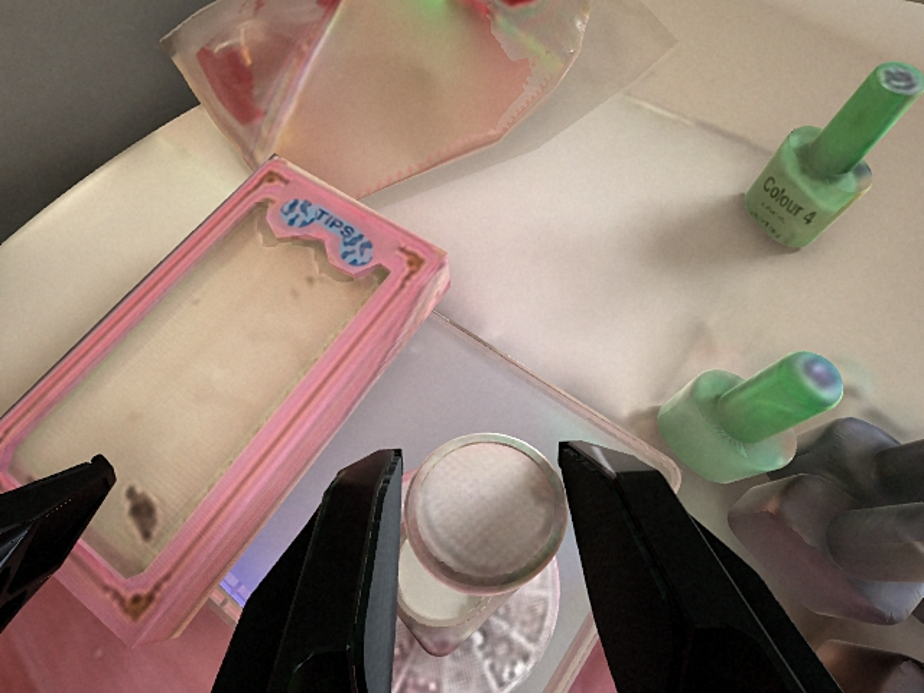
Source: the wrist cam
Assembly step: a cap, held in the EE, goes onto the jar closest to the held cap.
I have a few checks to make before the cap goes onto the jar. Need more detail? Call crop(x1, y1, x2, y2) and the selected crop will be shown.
crop(350, 310, 720, 680)
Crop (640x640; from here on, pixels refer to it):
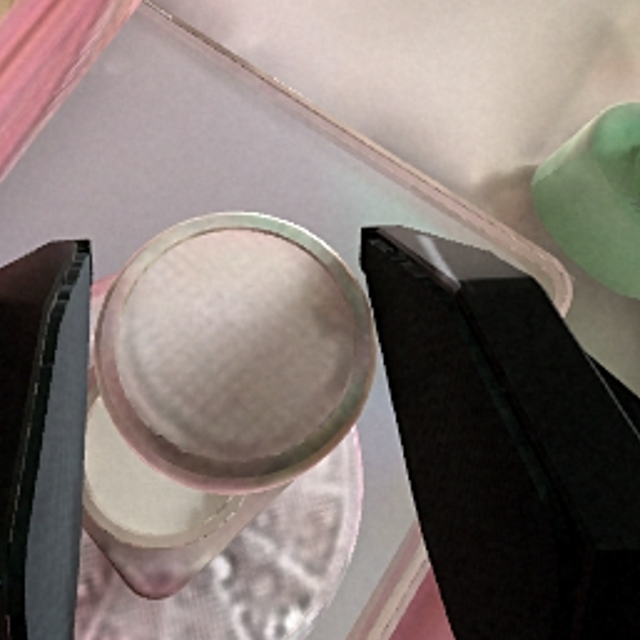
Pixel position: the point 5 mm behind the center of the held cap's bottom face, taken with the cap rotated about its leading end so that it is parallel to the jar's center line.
(234,349)
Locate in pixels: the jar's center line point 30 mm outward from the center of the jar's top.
(147,447)
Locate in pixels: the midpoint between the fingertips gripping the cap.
(231,258)
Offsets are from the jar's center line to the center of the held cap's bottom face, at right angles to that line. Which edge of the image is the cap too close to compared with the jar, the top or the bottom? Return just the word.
top
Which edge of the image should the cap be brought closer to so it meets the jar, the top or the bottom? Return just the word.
bottom
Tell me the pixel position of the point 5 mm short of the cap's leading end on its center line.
(236,340)
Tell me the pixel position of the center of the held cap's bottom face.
(233,353)
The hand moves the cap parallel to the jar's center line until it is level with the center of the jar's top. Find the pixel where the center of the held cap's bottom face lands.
(231,366)
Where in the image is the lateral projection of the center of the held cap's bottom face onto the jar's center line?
(151,446)
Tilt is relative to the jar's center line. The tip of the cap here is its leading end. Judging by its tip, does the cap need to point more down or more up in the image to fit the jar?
up
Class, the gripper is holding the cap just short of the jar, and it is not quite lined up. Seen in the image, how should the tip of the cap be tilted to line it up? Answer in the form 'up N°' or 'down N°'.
up 11°
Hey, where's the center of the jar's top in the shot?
(163,444)
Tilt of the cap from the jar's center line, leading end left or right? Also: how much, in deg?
2° left
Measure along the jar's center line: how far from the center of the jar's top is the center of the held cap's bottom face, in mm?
Unclear from nearly end-on: probably 13 to 28 mm. A side view would settle it.
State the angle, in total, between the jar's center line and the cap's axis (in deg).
11
